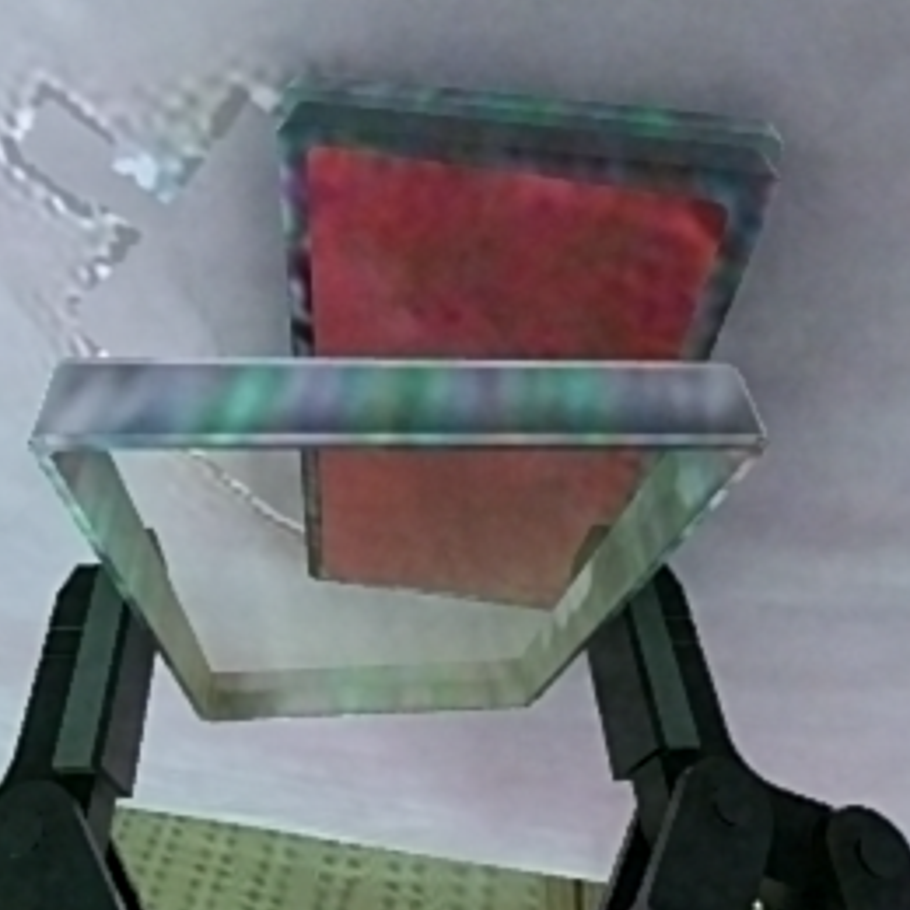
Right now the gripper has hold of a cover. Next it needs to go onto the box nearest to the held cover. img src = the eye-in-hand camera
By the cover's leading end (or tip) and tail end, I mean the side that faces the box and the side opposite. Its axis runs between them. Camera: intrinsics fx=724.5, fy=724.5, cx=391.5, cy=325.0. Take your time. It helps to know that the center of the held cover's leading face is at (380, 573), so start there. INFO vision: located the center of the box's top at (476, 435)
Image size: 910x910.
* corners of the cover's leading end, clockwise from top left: (45, 355), (748, 361), (526, 667), (204, 674)
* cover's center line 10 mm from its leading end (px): (382, 630)
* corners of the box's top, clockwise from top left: (271, 120), (788, 173), (604, 633), (306, 578)
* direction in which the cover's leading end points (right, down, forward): [-0.04, -0.77, 0.64]
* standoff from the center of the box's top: 2.80 cm
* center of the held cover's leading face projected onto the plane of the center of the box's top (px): (406, 458)
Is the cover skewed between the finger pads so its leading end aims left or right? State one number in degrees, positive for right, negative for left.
0
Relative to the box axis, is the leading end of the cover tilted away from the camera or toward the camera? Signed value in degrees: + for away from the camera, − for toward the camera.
-12
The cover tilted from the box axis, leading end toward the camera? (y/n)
yes
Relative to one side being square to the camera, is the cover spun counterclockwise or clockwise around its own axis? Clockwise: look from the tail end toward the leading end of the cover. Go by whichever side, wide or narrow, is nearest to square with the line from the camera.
clockwise
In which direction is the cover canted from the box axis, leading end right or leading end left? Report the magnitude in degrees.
left, 13 deg
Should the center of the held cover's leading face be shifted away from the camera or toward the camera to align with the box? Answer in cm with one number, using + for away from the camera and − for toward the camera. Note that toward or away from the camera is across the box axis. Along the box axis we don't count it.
-1.07
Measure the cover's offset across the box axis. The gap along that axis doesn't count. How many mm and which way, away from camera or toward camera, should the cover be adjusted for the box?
10.7 mm toward the camera.
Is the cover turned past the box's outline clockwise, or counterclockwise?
clockwise
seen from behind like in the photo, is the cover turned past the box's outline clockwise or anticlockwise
clockwise
